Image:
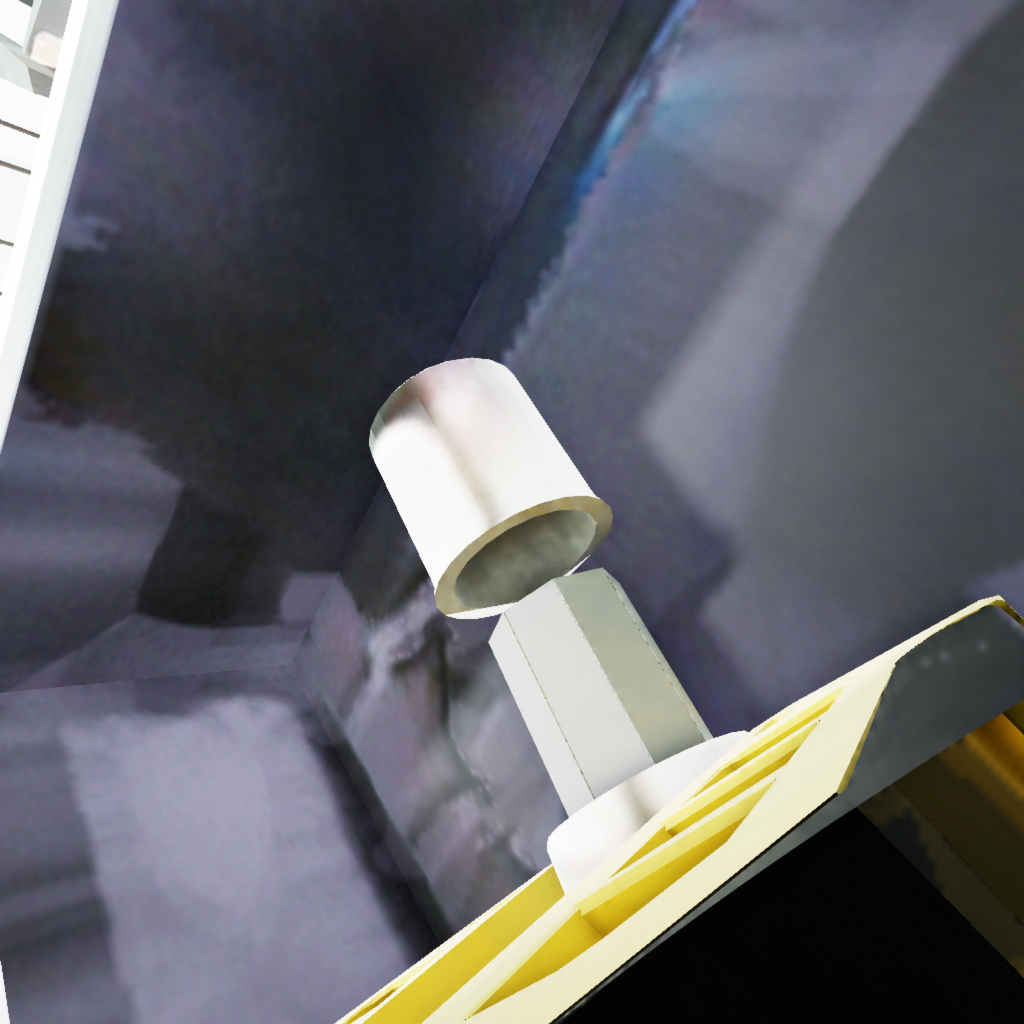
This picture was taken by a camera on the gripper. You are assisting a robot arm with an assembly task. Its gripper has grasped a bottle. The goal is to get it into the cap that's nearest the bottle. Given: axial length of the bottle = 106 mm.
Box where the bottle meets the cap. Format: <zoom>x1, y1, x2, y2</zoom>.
<zoom>340, 460, 750, 870</zoom>
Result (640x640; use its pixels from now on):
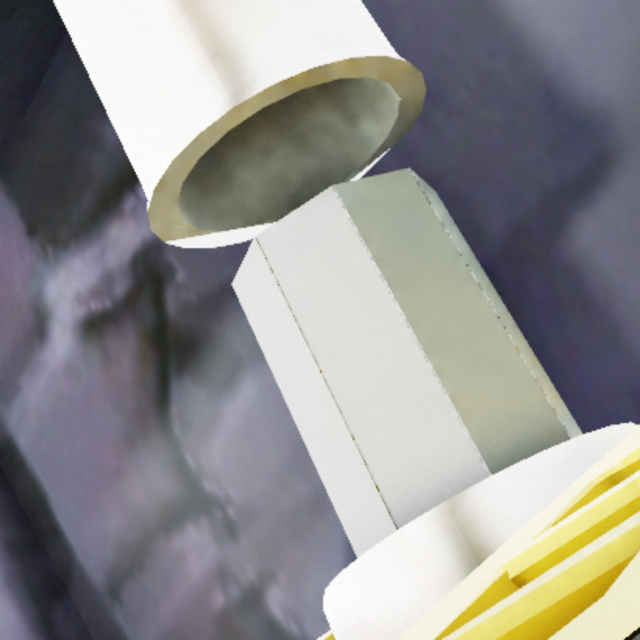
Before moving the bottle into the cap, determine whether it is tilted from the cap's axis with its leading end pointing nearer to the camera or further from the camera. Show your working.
Leading end at (334, 236)
20 mm back along its center line: (465, 479)
If it were straight, that would be at (473, 478)
The difference has a component of 2.0 px nearer to the camera
At about 1.79 px/mm, that's 2.0 / 1.79 = 1.1 mm
Its back end leans asin(1.1 / 20) = 3° that way, so its leading end points further from the camera
=> Further
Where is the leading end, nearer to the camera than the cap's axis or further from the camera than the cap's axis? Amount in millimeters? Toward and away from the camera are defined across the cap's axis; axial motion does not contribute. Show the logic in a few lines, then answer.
Leading end at (334, 236), cap at (291, 158)
Gap along the axis ≈ 5.5 mm
Pushed straight in, it lands at (302, 179)
Its miss has a component of 23.5 px further from the camera
Scale that way ≈ 5.27 px/mm
Offset = 23.5 / 5.27 = 4.5 mm
=> 4.5 mm further
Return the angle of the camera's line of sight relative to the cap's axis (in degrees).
65
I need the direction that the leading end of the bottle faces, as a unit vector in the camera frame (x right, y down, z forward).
[-0.41, -0.74, 0.53]
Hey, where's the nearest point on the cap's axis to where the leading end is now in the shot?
(325, 217)
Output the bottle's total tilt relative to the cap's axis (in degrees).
3
